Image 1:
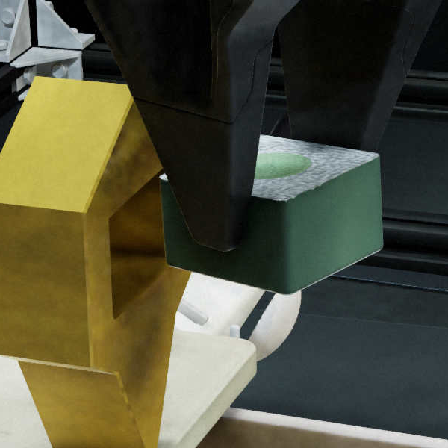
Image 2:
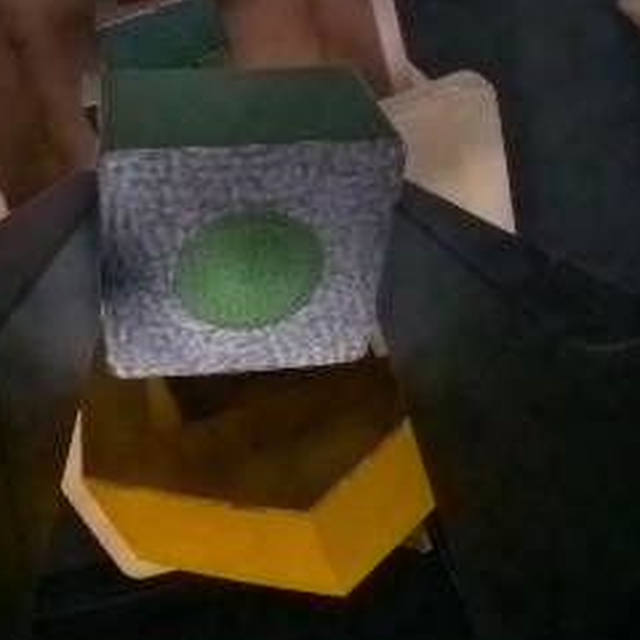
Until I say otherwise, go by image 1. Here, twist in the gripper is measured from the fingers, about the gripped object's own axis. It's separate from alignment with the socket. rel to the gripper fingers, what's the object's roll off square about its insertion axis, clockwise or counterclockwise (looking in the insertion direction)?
counterclockwise
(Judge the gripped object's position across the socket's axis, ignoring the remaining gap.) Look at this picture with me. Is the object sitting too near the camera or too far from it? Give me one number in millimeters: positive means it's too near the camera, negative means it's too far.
+2 mm
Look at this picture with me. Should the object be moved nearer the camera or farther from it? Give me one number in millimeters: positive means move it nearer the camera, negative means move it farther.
-2 mm
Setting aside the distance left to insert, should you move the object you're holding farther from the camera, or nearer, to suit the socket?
Farther
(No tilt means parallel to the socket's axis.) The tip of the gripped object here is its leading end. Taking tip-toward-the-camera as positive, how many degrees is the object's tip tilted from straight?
-18 degrees
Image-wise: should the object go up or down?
Down
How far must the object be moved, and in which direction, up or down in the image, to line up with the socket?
11 mm down
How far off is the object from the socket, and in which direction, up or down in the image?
11 mm up
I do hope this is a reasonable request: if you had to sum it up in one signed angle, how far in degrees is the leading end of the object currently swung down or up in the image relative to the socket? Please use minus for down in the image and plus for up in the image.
+4°
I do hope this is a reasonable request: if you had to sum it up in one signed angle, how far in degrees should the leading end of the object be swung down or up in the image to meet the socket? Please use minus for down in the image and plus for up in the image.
-4°
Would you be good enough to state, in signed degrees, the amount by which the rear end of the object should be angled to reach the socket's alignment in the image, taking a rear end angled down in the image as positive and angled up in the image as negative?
-4°
